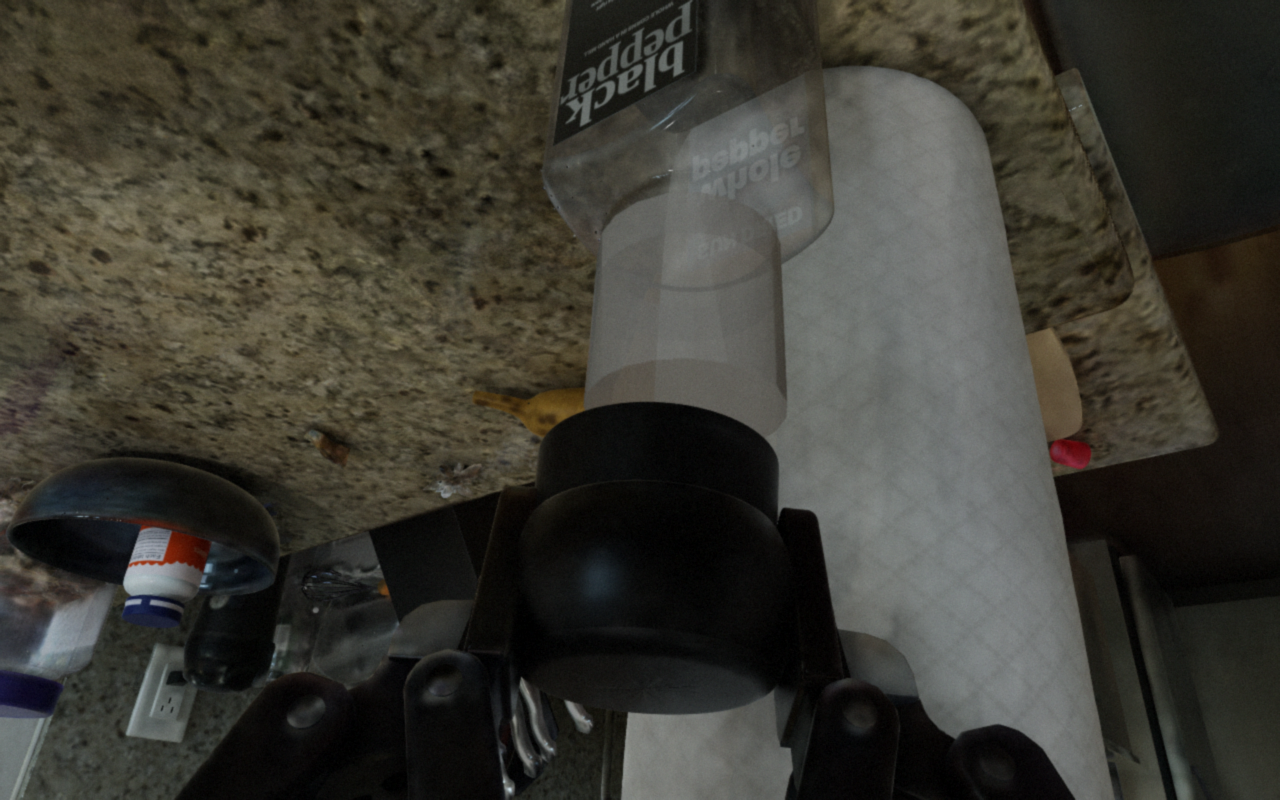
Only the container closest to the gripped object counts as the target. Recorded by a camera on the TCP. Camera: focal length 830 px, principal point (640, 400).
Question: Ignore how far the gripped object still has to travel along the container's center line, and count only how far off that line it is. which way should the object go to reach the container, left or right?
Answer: right
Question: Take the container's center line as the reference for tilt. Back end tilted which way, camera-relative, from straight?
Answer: Toward the camera.
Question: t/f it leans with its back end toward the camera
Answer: true
